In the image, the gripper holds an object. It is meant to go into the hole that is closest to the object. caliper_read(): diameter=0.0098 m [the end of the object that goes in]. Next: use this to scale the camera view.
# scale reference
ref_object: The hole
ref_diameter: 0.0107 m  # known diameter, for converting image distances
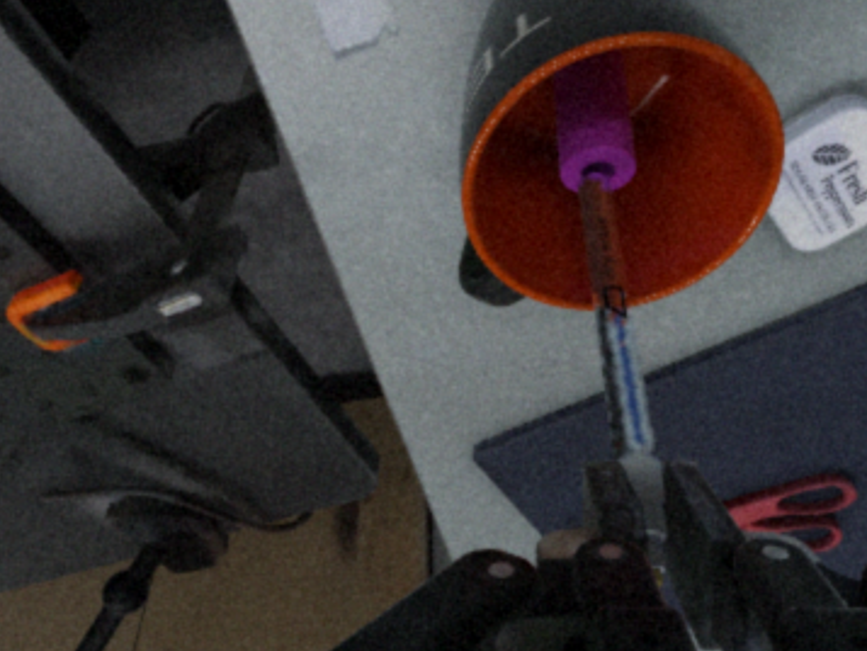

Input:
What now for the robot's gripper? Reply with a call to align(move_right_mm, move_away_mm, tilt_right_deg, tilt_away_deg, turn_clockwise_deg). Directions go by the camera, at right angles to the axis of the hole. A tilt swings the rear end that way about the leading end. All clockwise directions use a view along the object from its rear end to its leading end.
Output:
align(1.7, 2.2, -2, 14, 0)

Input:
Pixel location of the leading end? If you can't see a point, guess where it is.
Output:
x=593, y=183

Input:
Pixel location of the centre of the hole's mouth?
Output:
x=598, y=172

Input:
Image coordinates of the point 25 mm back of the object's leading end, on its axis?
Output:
x=602, y=241

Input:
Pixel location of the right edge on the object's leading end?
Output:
x=609, y=181

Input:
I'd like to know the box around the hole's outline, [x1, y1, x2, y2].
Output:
[580, 161, 615, 182]

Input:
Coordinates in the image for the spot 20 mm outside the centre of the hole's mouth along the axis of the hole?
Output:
x=603, y=227

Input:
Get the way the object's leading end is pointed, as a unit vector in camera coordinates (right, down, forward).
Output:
[0.00, -0.81, 0.59]

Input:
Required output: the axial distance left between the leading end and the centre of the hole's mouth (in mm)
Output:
5.6

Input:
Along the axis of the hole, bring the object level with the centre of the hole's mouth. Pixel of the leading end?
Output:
x=592, y=168

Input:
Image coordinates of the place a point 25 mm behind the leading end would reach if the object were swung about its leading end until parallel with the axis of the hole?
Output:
x=600, y=255
